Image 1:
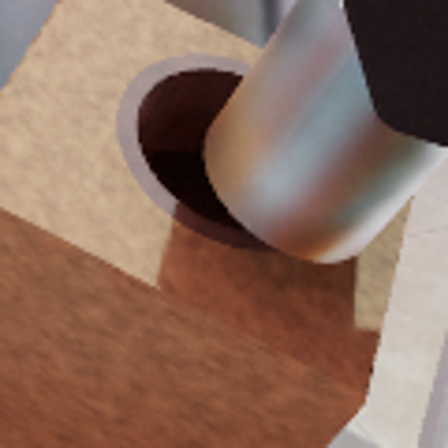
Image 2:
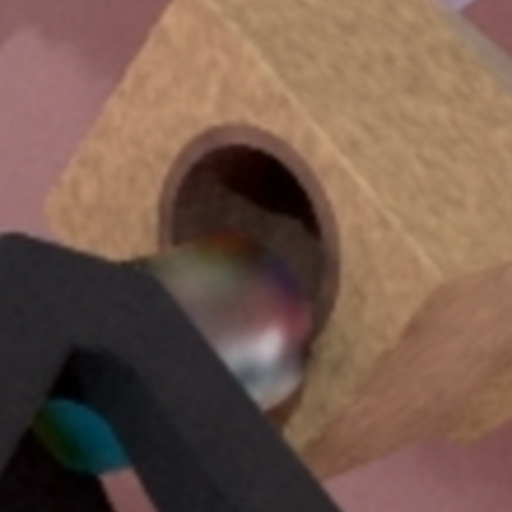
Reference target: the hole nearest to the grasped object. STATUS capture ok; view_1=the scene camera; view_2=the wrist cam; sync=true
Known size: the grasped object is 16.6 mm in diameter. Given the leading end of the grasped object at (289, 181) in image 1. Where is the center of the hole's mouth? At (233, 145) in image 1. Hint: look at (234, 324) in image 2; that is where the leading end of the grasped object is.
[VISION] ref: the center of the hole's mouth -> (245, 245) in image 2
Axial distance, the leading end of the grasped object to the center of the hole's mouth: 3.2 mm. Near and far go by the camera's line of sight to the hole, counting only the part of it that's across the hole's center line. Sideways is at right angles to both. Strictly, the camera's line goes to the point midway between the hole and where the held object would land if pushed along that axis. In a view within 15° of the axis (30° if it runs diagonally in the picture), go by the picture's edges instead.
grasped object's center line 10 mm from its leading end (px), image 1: (347, 108)
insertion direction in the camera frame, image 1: [-0.21, 0.69, 0.69]
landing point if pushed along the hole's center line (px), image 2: (257, 317)
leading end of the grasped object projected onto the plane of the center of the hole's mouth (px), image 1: (276, 202)
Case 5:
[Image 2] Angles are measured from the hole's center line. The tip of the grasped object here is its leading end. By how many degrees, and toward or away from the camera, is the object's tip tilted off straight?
8 degrees, away from the camera.
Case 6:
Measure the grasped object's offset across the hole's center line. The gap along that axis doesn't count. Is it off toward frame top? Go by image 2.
No
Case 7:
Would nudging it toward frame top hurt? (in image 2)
No
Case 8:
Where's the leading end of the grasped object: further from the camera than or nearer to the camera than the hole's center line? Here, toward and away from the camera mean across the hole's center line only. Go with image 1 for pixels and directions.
nearer
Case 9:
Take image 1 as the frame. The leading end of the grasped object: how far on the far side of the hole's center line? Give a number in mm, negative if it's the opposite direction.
-3
